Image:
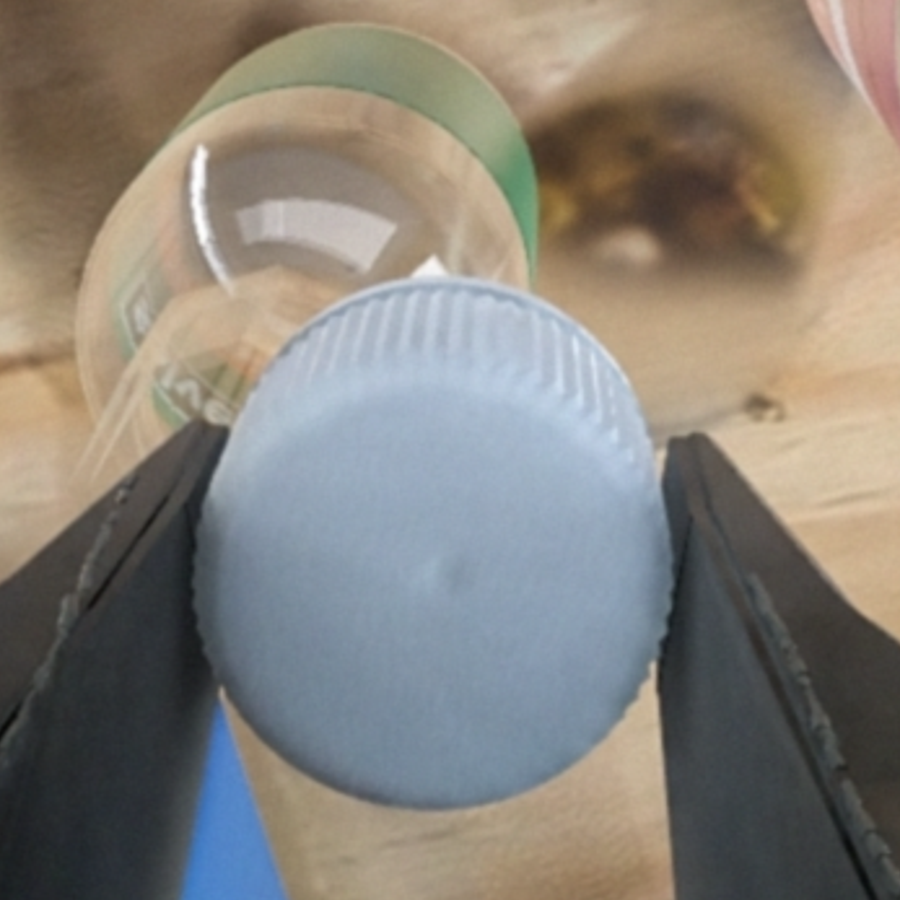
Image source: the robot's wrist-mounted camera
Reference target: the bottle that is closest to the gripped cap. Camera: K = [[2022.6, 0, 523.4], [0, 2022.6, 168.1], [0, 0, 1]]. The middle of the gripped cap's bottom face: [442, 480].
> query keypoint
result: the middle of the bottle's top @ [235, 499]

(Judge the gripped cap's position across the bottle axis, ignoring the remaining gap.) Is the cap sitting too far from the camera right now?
No
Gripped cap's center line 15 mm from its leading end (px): [435, 550]
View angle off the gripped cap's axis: 18.1°
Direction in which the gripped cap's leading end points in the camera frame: [-0.01, -0.16, 0.99]
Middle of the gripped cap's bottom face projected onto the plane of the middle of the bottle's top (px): [447, 446]
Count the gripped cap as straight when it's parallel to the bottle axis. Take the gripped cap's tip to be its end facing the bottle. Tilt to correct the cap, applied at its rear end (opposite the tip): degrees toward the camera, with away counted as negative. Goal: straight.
-5.0°
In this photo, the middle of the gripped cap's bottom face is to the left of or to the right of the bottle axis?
Right
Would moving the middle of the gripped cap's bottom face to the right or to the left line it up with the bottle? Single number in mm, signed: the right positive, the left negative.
-15.1
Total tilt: 5.0°
